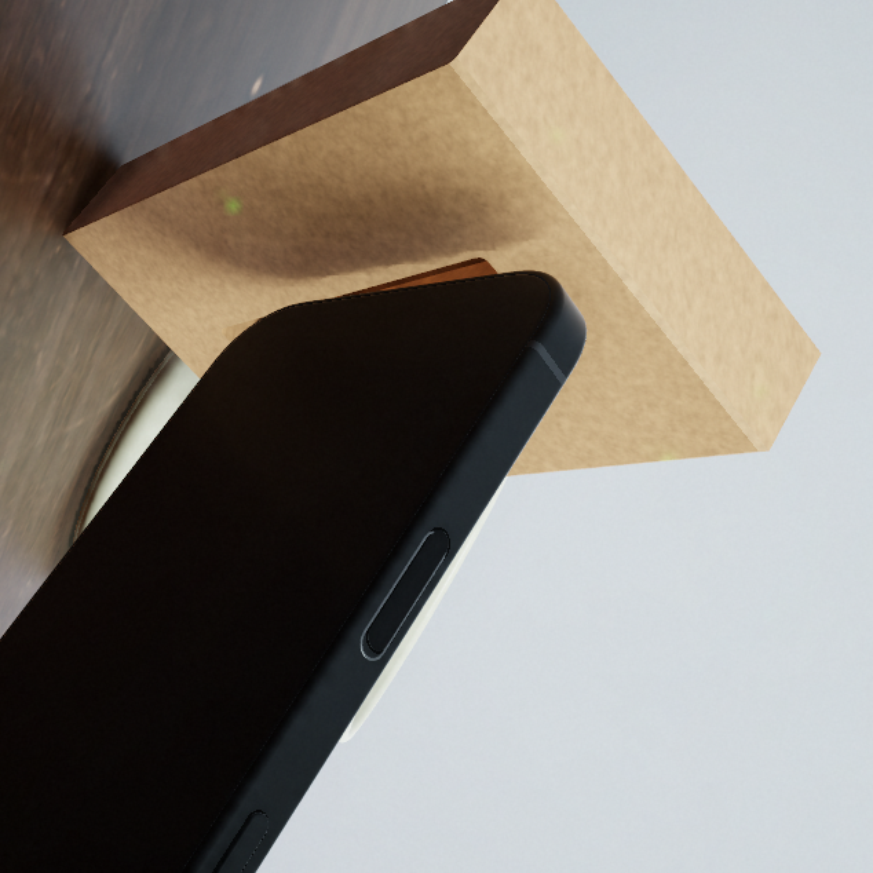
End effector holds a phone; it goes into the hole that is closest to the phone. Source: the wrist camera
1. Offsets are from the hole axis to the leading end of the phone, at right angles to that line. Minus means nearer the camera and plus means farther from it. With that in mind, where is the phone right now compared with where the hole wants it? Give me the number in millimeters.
-27.5 mm

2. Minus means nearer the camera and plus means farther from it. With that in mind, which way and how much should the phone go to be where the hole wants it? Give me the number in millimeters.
+27.5 mm

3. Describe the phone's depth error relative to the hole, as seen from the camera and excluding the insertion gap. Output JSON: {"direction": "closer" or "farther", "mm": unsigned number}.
{"direction": "closer", "mm": 27.5}

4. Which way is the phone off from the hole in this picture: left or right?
right

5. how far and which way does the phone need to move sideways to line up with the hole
6.8 mm left

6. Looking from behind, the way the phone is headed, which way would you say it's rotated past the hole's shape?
Clockwise.

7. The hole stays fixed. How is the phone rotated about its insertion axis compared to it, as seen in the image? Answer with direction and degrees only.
clockwise 5 degrees
